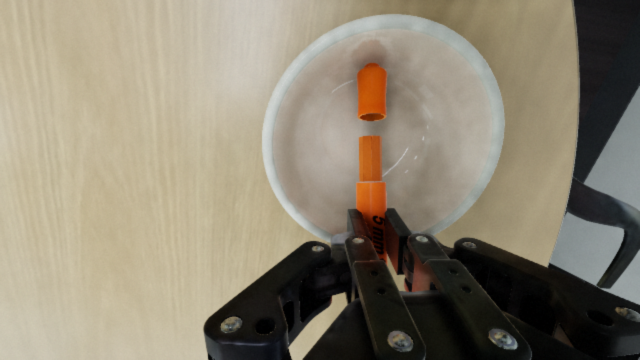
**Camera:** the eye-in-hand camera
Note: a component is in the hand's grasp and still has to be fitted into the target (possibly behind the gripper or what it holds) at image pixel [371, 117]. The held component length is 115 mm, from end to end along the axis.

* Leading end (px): (370, 137)
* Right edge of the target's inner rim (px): (384, 116)
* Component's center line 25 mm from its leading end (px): (370, 179)
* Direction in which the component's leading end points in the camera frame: [-0.02, -1.00, -0.01]

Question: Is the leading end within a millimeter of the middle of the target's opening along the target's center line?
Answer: No
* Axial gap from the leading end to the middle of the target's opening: 13.5 mm
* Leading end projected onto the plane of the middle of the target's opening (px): (370, 114)

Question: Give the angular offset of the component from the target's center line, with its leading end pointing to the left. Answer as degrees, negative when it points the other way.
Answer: +1

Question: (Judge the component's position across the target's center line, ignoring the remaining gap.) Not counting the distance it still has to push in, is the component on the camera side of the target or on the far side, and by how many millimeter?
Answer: On the camera side, 4.9 mm.

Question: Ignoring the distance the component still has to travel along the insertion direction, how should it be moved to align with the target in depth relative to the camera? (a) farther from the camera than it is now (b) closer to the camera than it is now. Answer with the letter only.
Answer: a

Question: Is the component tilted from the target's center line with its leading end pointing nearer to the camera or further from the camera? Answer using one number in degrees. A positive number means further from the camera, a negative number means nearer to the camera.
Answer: -5

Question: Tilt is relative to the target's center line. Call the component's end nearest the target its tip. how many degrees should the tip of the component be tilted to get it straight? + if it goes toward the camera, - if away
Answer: -5°
